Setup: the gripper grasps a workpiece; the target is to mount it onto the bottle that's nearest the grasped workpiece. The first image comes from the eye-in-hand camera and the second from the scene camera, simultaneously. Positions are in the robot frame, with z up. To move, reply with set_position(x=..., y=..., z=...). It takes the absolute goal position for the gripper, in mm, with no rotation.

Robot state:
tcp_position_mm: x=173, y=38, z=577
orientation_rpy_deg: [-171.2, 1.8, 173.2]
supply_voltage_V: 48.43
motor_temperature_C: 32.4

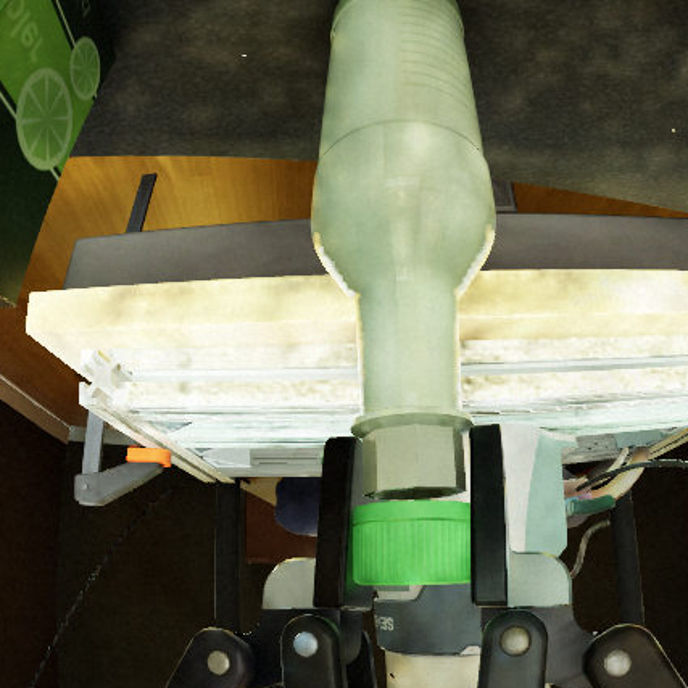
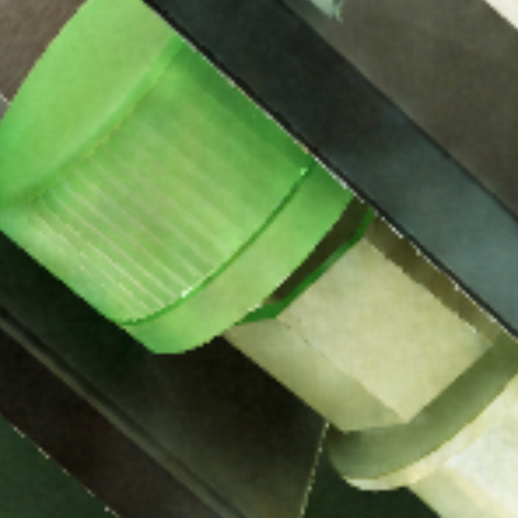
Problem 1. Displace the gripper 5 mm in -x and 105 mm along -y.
set_position(x=168, y=-67, z=577)
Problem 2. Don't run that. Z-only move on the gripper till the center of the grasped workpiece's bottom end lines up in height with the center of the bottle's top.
set_position(x=173, y=38, z=574)
